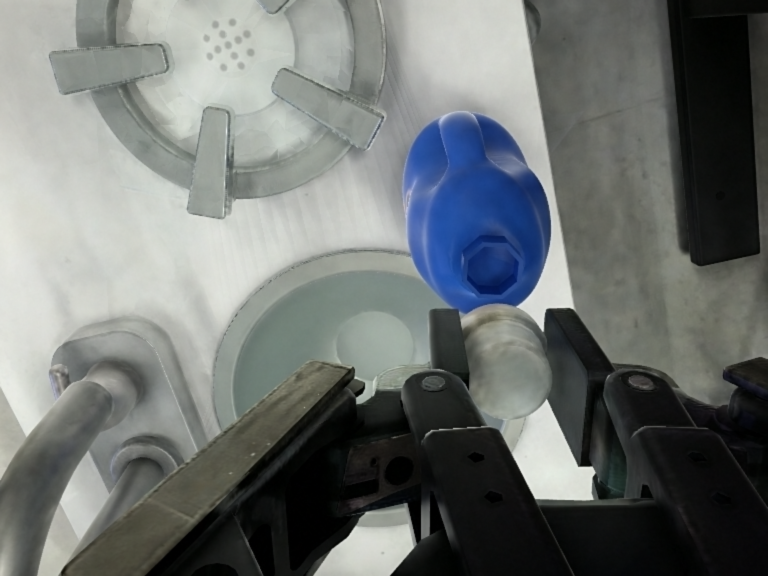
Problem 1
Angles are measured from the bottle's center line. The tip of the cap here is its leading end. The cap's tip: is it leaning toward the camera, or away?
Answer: away
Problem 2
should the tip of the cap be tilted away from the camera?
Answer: no
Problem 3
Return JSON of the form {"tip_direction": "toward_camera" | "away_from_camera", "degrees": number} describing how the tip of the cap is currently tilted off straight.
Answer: {"tip_direction": "away_from_camera", "degrees": 7}
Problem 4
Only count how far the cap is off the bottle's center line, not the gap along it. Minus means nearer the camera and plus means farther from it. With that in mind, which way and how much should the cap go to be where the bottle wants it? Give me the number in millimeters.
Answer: -5.4 mm
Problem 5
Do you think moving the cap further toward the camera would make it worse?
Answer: No
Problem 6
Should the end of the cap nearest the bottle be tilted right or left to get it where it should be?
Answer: right
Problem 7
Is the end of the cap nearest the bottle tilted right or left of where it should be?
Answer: left
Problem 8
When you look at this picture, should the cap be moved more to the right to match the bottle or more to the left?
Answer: right
